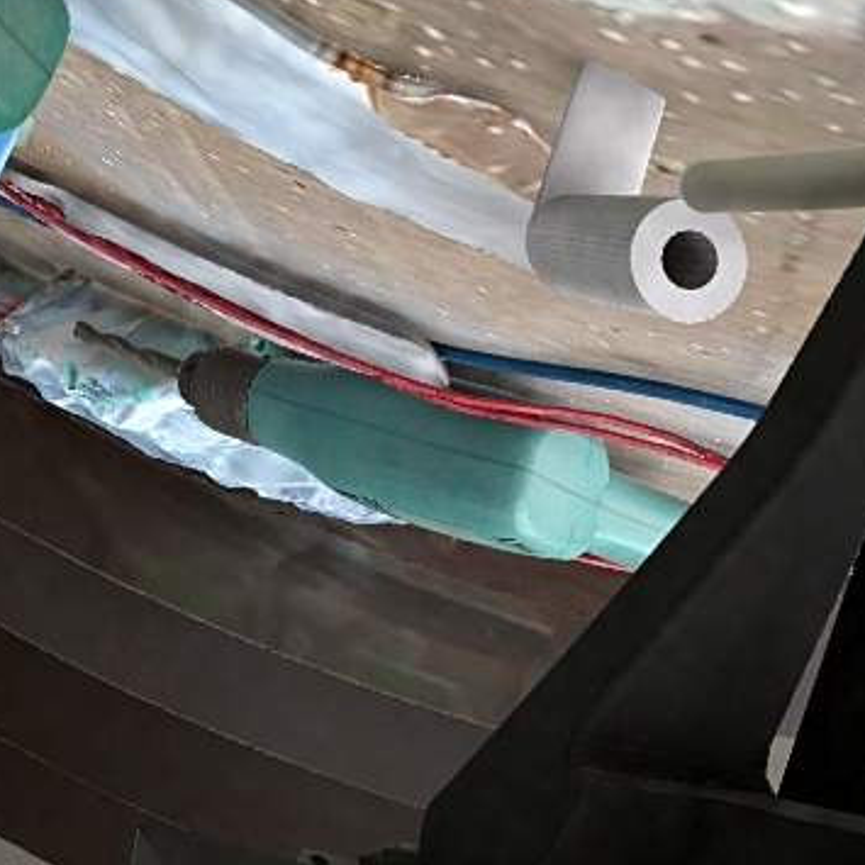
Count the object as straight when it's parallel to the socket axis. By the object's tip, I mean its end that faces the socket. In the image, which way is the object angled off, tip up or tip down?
Tip down
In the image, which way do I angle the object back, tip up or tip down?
Tip up
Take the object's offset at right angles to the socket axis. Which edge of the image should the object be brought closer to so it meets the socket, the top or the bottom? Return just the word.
bottom
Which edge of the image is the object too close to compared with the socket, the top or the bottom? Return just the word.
top
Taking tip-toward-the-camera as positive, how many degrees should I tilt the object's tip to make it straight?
-5 degrees
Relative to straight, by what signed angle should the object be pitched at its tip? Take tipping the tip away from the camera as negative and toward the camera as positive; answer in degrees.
-5°
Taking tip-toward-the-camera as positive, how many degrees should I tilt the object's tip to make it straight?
-5 degrees
